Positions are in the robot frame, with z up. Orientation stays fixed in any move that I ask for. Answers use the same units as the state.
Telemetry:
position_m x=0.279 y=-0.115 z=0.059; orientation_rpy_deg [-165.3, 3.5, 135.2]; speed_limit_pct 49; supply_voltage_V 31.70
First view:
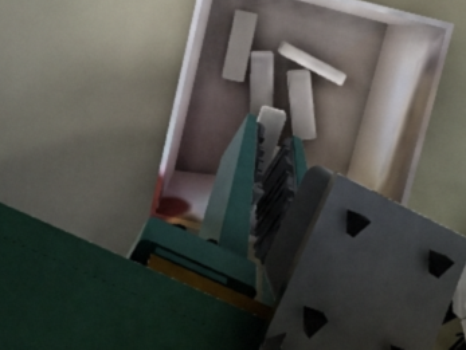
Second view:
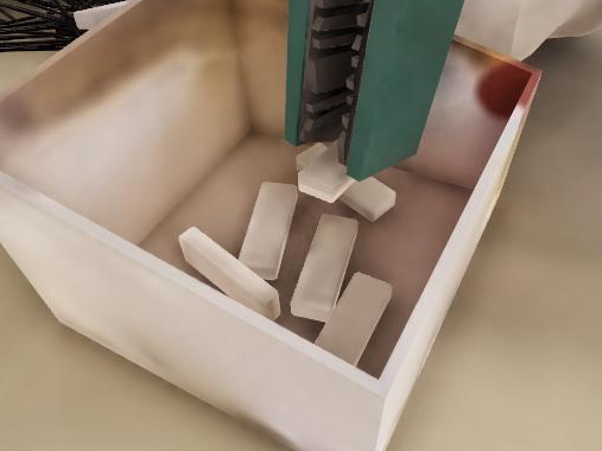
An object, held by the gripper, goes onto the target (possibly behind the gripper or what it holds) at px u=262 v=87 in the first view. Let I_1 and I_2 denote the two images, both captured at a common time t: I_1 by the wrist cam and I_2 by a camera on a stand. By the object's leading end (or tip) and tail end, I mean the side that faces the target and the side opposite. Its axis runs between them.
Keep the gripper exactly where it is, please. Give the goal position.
x=0.279 y=-0.115 z=0.059
